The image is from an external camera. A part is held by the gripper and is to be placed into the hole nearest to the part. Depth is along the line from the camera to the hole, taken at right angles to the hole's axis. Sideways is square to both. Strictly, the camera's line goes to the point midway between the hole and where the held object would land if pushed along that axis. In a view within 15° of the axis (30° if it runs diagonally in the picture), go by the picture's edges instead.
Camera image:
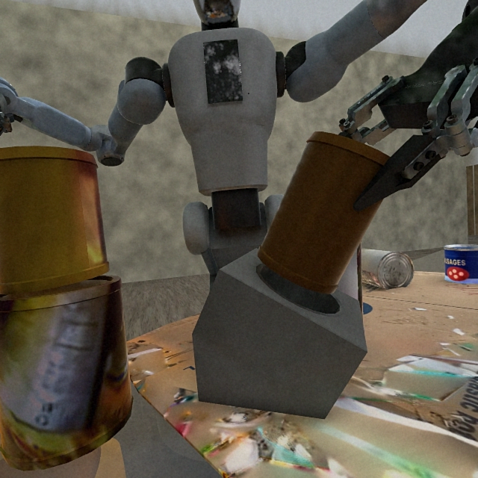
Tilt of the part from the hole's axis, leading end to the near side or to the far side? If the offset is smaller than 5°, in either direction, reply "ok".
ok
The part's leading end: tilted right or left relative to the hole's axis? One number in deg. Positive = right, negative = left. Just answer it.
0
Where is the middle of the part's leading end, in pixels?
(294, 271)
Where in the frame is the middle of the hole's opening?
(299, 287)
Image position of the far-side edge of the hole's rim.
(304, 275)
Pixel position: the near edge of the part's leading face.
(288, 282)
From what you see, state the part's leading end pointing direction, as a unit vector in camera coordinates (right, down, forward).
[-0.38, 0.89, 0.24]
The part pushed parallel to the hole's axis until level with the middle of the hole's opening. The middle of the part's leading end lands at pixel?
(289, 281)
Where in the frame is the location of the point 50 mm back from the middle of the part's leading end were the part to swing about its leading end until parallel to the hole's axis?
(321, 218)
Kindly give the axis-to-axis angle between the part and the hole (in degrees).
1°
